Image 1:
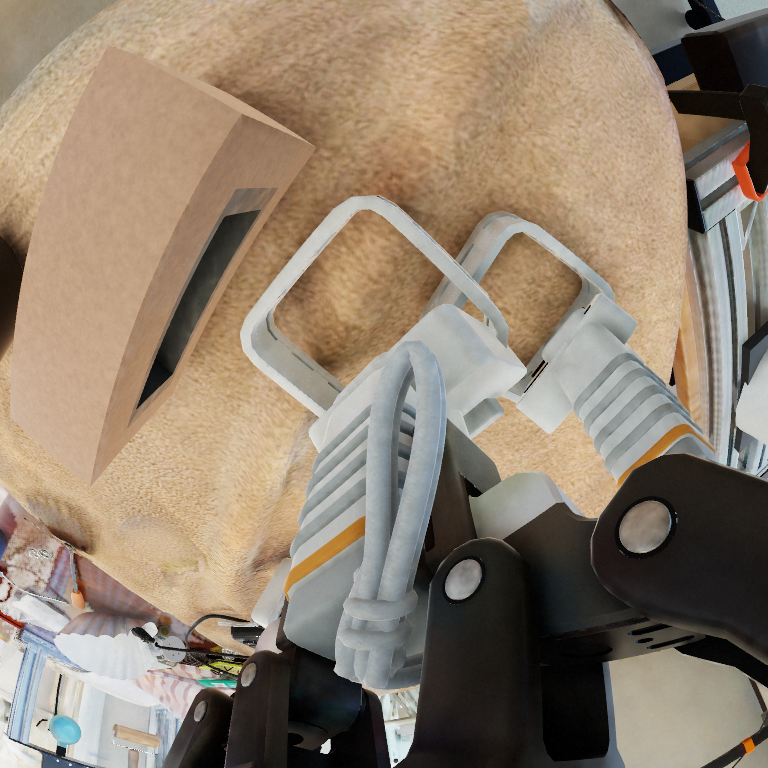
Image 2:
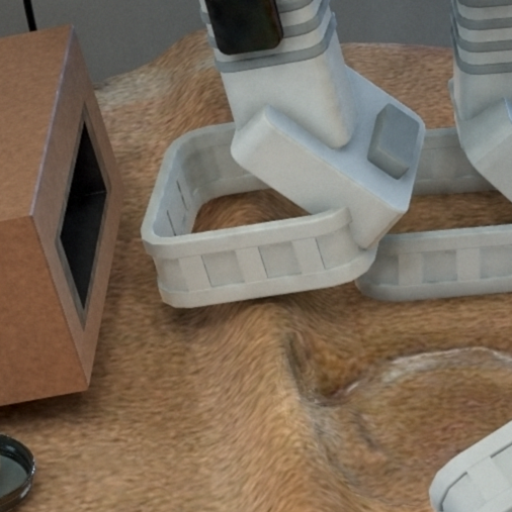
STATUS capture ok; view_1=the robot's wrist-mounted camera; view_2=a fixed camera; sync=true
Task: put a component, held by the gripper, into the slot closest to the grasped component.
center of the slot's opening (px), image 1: (190, 312)
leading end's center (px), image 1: (296, 258)
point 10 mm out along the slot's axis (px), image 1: (213, 328)
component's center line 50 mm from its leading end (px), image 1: (396, 346)
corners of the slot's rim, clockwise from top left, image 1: (224, 216), (261, 209), (172, 374), (135, 410)
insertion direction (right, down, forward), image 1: [-0.79, -0.56, -0.25]
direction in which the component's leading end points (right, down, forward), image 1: [-0.73, -0.62, -0.27]
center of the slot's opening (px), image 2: (84, 213)
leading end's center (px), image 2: (163, 221)
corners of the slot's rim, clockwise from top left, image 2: (84, 119), (107, 191), (83, 311), (59, 237)
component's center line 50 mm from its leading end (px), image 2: (301, 199)
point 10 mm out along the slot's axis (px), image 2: (112, 208)
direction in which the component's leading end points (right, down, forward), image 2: [-0.94, 0.14, 0.31]
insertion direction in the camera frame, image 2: [-0.96, 0.17, 0.23]
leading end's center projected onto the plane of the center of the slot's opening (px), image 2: (112, 230)
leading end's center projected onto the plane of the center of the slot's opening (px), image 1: (256, 231)
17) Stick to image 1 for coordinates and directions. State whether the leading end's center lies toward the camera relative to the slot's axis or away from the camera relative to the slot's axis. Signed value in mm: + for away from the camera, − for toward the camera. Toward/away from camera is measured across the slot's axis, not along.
11
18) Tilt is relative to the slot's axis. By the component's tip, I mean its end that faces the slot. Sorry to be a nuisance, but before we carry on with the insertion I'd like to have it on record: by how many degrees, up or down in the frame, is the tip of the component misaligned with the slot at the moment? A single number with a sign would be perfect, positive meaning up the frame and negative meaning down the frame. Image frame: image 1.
+5°
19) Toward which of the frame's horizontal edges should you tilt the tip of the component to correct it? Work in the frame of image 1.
Toward the bottom edge
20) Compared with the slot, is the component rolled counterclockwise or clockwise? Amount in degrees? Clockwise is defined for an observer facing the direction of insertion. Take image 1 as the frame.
counterclockwise, 1 degree
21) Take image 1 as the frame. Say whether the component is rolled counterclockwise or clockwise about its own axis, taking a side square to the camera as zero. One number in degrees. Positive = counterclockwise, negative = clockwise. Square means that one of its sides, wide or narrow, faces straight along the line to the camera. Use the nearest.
18
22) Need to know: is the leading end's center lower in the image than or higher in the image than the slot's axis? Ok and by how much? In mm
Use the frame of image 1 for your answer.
higher, 36 mm
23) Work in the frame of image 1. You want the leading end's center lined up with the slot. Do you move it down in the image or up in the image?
down
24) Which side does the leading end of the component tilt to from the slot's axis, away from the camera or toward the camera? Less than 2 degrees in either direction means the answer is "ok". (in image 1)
ok
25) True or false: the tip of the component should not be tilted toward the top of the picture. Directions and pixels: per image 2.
True
